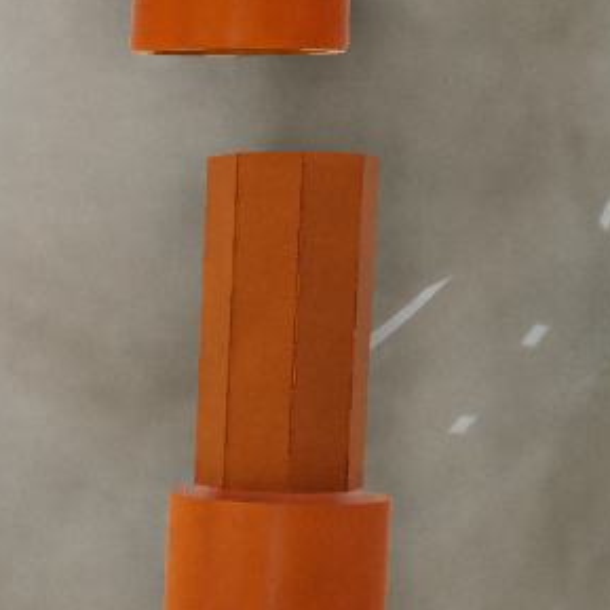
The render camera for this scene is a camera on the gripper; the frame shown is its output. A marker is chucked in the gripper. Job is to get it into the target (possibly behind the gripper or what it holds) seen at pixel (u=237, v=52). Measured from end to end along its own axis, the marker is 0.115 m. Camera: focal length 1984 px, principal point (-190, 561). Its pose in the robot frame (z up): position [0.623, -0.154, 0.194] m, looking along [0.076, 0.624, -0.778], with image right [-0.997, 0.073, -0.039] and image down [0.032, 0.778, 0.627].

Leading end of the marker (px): (293, 157)
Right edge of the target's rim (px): (331, 51)
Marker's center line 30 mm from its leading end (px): (276, 529)
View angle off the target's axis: 88°
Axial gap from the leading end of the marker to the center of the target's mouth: 8.4 mm
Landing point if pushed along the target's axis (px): (299, 49)
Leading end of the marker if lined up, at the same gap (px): (232, 156)
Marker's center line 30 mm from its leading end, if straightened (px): (273, 524)
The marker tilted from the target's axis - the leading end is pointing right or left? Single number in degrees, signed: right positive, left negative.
0
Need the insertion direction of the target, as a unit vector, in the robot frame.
[-0.05, -0.89, -0.45]
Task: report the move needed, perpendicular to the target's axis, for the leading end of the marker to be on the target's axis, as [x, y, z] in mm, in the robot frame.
[4.0, 2.5, -5.4]
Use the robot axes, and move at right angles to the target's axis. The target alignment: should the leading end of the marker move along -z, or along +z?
-z
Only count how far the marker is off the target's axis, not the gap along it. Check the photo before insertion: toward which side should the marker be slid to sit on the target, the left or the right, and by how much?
The left, 4.8 mm
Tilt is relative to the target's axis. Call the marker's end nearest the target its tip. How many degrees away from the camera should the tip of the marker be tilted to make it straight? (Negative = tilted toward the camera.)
-5°
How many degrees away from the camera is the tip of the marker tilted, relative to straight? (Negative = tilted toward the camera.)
5°
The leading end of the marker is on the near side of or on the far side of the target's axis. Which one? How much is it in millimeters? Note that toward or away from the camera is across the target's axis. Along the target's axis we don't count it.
Unclear from this view: probably between 18.0 mm to the near side and 1.0 mm to the far side. A closer look or another angle would help.
